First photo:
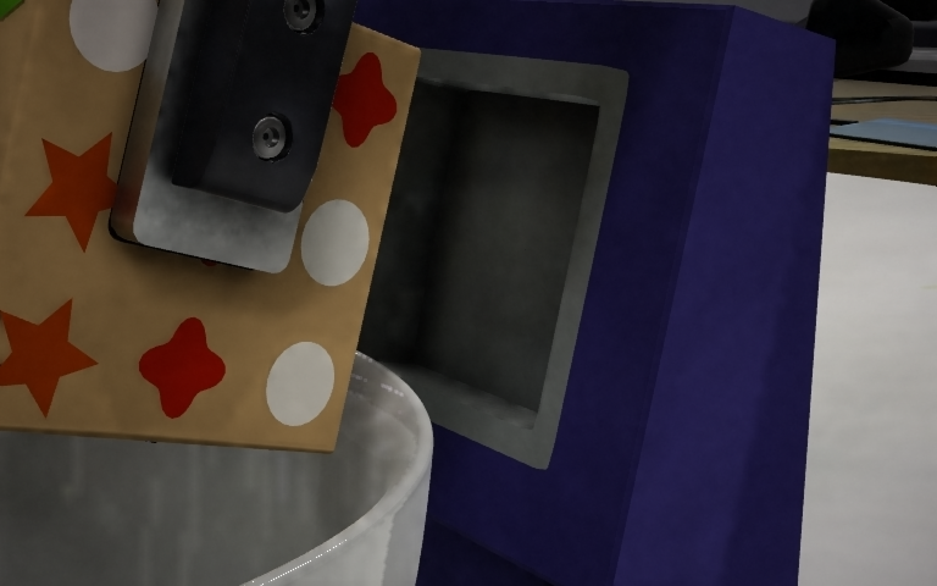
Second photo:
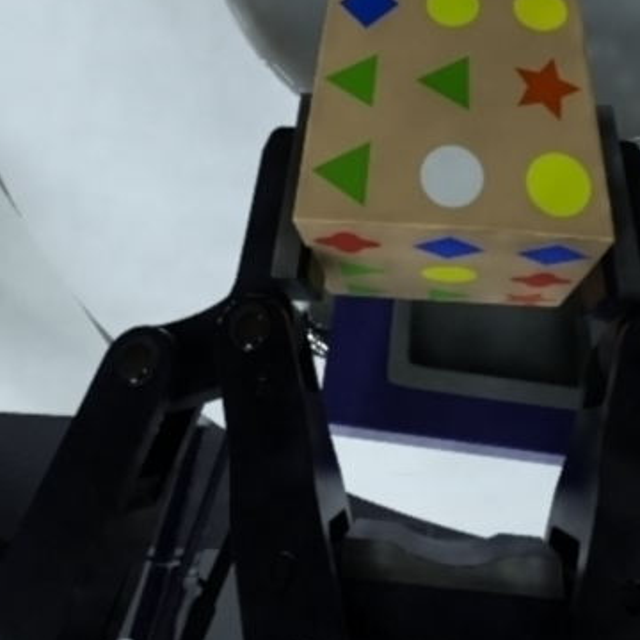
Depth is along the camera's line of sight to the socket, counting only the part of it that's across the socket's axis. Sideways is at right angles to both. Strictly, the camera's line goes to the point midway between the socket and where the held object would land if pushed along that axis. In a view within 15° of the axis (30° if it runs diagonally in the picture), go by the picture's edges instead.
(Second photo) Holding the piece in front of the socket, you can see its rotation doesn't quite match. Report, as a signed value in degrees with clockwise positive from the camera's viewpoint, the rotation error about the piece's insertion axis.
-3 degrees
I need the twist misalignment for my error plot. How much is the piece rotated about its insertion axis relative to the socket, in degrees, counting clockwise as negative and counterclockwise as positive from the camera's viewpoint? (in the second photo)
3°
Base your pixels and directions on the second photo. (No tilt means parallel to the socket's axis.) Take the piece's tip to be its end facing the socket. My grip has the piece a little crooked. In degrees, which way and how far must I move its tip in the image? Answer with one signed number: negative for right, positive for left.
5°
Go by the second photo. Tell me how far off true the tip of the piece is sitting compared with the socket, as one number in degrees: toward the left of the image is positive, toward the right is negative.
-5°
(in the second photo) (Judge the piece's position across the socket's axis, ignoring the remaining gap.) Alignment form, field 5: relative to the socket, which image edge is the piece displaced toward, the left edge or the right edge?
Left edge
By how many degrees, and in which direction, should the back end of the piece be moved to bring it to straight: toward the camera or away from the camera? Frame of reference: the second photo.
7°, away from the camera
